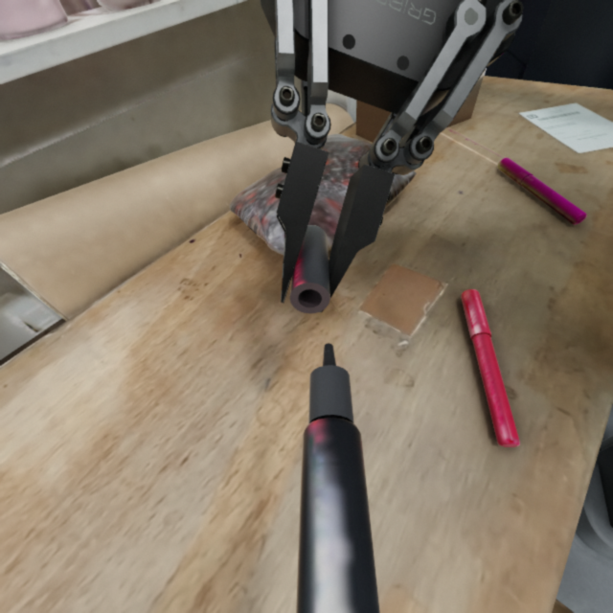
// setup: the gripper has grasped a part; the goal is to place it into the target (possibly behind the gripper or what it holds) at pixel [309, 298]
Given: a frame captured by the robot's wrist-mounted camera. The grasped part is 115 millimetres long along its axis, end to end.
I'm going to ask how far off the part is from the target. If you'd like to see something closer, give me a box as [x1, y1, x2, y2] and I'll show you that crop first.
[190, 230, 390, 430]
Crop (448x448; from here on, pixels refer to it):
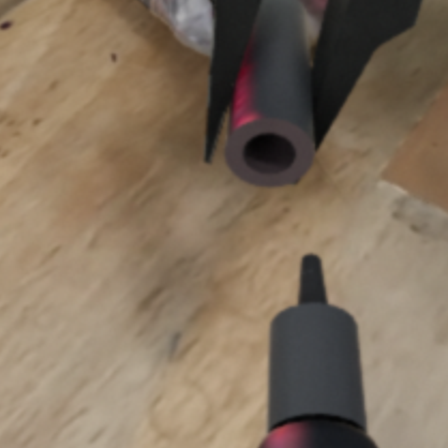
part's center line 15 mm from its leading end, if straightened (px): x=313, y=347
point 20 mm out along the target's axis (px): x=266, y=240
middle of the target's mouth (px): x=269, y=154
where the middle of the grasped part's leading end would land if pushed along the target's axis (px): x=307, y=159
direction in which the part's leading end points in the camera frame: [0.03, -0.66, 0.75]
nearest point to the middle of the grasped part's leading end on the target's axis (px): x=265, y=253
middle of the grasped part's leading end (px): x=311, y=259
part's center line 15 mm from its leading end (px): x=314, y=347
